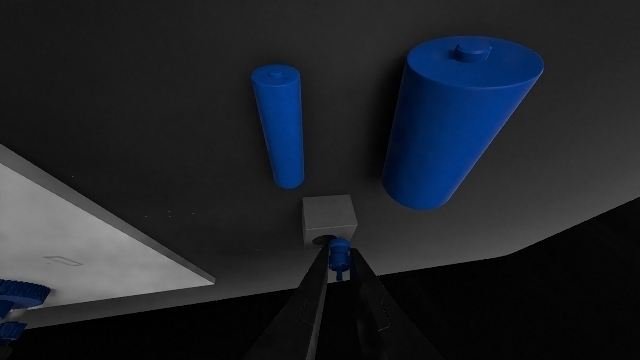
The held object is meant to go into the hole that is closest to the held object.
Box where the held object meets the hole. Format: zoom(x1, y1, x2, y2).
zoom(290, 200, 390, 300)
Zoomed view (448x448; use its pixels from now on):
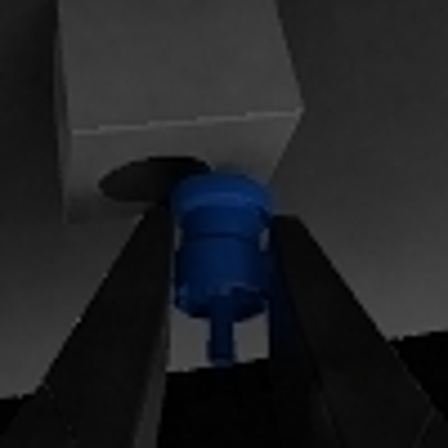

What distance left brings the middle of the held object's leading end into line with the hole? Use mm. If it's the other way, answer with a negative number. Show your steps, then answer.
Leading end at (221, 197), hole at (154, 179)
Gap along the axis ≈ 4.3 mm
Pushed straight in, it lands at (215, 168)
Its miss has a component of 61.5 px right
Scale that way ≈ 6.82 px/mm
Offset = 61.5 / 6.82 = 9.0 mm
=> 9.0

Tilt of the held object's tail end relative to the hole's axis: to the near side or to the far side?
near side
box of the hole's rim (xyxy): [98, 155, 210, 201]
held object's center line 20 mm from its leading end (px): (221, 343)
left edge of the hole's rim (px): (99, 189)
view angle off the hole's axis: 69 degrees
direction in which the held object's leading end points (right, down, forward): [0.07, -0.70, 0.71]
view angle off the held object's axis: 63 degrees
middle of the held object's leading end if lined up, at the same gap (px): (159, 208)
